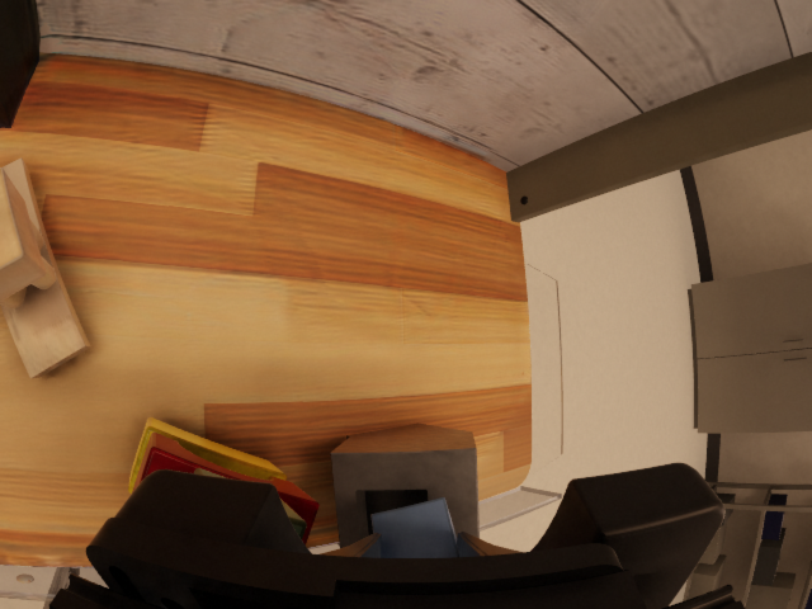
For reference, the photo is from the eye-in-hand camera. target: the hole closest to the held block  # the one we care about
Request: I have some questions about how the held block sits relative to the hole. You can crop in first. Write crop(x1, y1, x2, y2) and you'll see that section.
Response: crop(310, 389, 530, 609)
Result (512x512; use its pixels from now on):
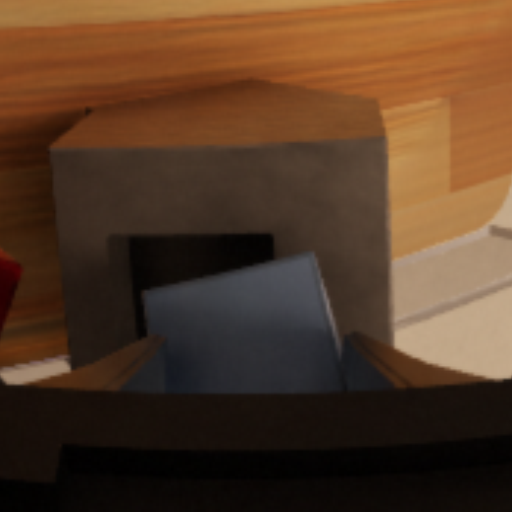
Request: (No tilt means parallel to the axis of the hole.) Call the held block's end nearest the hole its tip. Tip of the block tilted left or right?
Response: Left
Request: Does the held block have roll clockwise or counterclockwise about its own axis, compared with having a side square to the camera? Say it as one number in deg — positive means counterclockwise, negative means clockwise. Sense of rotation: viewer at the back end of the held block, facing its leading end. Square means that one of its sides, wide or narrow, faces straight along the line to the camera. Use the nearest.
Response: 18.9
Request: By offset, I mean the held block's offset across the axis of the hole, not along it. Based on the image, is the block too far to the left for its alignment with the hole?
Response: No
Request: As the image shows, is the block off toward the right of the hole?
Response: Yes
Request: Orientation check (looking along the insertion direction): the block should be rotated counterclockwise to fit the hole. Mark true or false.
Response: False
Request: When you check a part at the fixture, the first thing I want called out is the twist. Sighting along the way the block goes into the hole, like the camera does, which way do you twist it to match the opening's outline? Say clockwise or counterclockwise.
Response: clockwise
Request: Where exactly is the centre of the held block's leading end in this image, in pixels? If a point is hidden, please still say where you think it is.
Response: [249, 342]
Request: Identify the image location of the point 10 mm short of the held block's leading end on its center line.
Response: [247, 368]
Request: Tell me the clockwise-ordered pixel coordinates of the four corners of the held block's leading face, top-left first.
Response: [141, 289], [313, 248], [354, 388], [189, 426]
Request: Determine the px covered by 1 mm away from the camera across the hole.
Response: 4.8
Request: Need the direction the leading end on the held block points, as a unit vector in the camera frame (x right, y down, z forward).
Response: [0.05, 0.11, 0.99]
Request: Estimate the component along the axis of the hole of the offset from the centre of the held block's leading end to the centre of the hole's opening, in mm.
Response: 13.2
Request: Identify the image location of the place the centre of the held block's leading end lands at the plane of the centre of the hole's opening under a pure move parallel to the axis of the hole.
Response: [255, 312]
